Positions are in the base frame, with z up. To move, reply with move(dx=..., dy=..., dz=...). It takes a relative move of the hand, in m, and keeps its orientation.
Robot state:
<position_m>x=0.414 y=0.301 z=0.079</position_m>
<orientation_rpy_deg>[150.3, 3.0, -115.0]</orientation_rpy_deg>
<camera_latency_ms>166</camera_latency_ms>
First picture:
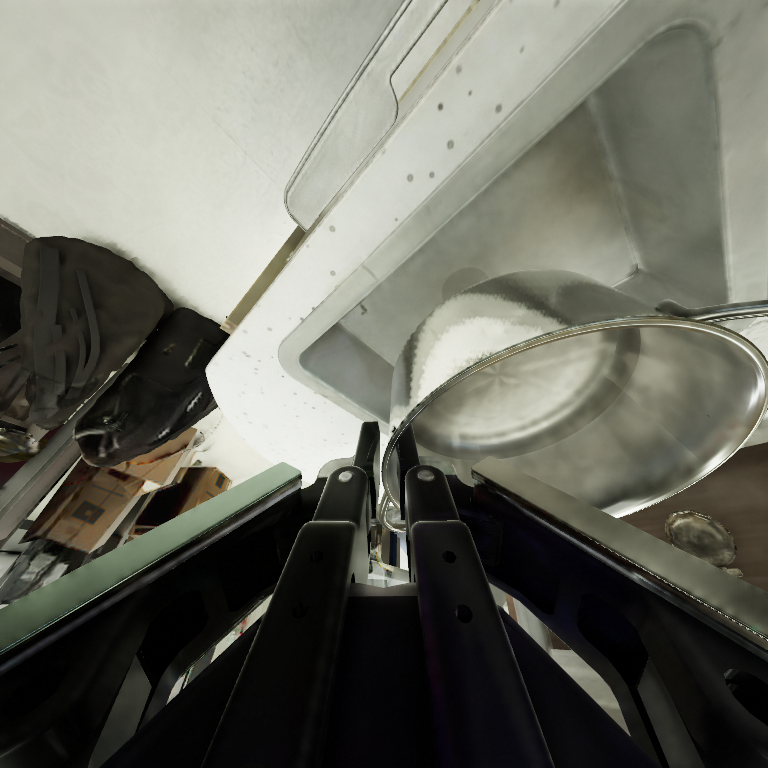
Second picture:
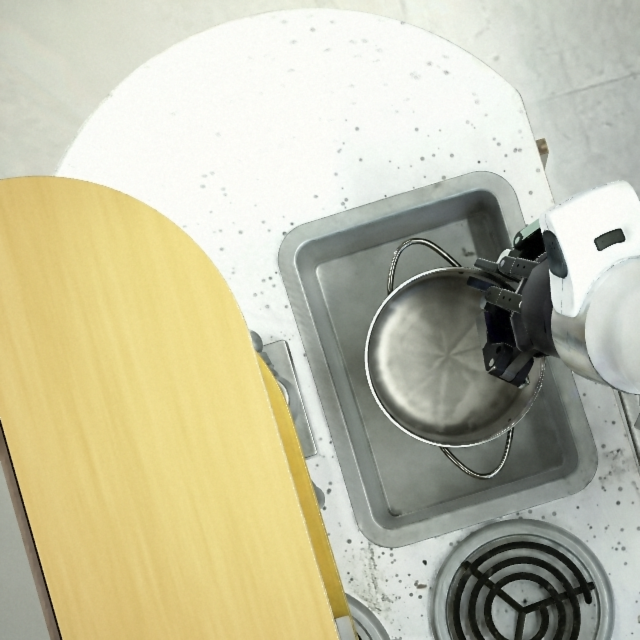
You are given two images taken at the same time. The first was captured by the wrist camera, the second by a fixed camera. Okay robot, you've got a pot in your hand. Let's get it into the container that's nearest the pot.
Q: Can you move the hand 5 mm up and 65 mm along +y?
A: move(dx=0.000, dy=0.065, dz=0.005)
